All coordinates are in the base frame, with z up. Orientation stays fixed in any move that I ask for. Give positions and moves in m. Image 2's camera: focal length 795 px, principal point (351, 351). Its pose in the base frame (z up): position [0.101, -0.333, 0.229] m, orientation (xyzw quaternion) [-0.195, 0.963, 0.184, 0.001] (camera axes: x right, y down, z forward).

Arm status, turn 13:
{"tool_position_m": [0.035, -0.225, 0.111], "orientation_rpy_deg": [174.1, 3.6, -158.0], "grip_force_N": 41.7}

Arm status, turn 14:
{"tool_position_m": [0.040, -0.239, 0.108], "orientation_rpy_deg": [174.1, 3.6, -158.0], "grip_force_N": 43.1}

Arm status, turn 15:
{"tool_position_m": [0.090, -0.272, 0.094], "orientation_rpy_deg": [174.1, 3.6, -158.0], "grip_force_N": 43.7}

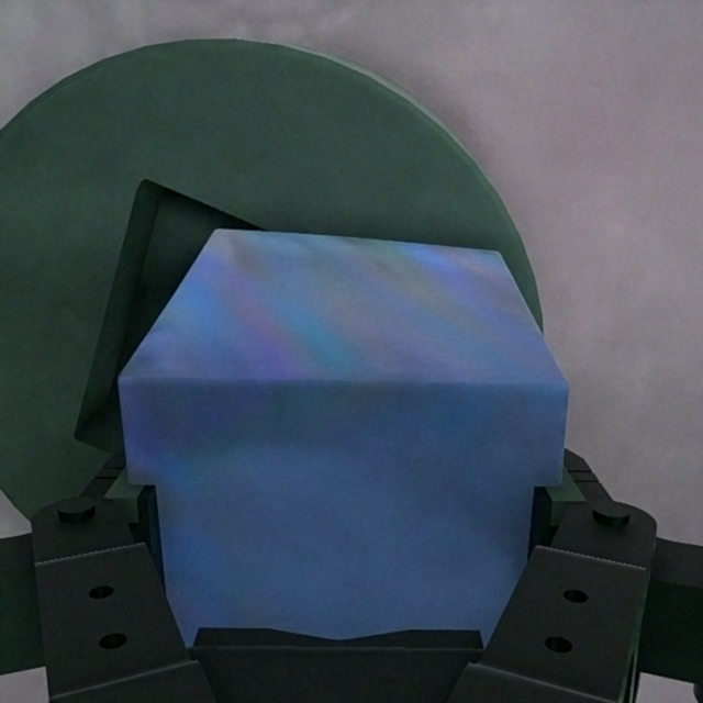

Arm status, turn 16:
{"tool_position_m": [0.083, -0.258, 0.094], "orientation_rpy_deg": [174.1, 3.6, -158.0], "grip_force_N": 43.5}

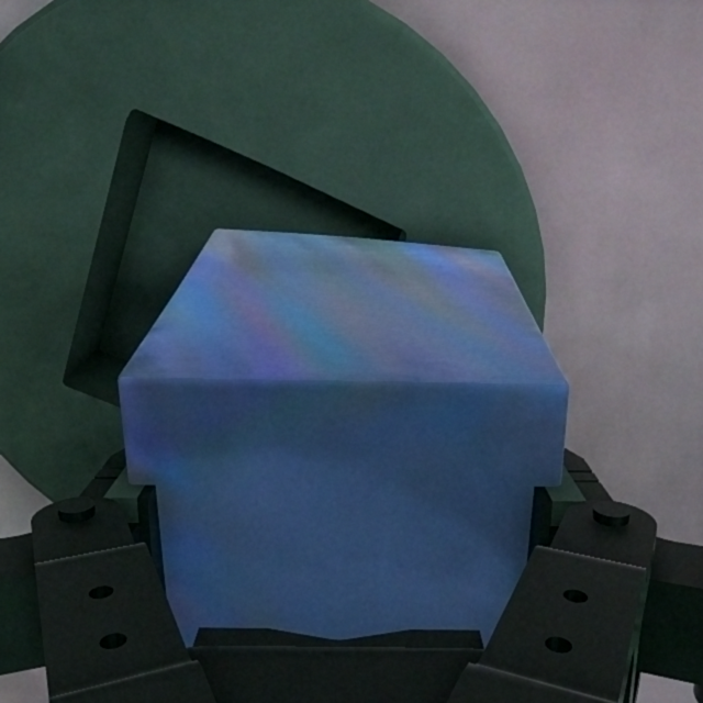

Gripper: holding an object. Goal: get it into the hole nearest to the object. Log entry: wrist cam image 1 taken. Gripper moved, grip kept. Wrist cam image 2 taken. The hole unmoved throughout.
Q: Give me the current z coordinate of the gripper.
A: 0.094
